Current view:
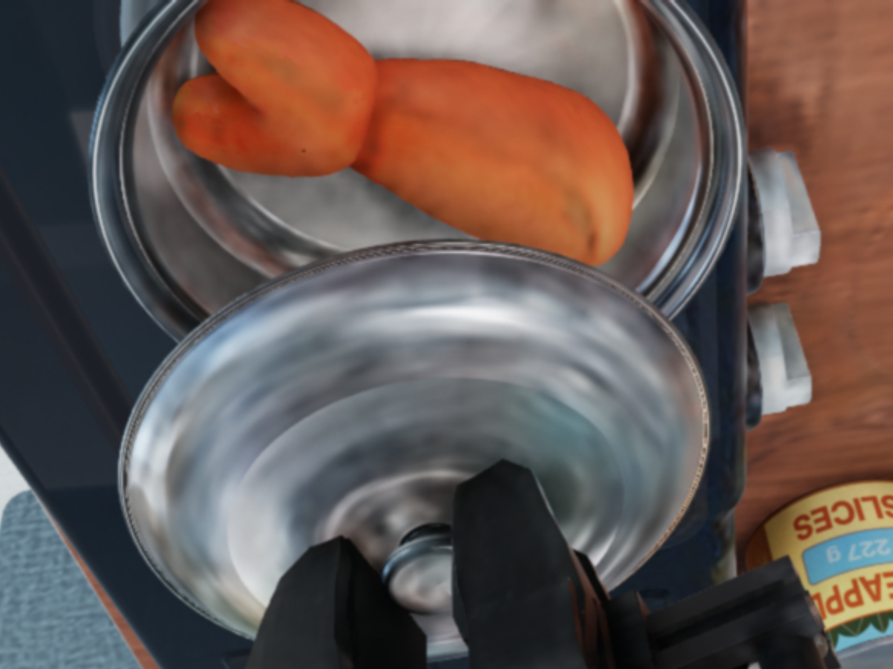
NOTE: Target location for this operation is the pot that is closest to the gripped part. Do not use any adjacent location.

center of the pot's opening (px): (418, 208)
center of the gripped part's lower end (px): (419, 473)
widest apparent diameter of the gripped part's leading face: 591 px
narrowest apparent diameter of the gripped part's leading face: 409 px
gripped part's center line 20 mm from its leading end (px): (435, 568)
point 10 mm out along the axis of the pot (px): (421, 252)
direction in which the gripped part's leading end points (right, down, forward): [-0.12, -0.70, 0.70]
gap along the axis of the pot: 26.5 mm
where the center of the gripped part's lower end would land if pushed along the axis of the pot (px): (412, 354)
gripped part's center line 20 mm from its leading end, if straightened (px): (424, 576)
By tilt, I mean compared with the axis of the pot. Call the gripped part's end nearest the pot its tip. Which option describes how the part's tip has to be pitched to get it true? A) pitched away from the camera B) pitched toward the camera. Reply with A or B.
B
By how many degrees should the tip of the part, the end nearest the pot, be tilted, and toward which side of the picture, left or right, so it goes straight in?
4.8° to the right
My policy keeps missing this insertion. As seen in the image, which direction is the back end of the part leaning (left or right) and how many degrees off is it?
Right, 4.8 degrees
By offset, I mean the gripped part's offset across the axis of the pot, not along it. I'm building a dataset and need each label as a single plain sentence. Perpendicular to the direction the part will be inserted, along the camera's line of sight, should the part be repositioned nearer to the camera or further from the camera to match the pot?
It should be repositioned nearer to the camera.
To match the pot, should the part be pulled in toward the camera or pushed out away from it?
Pulled in
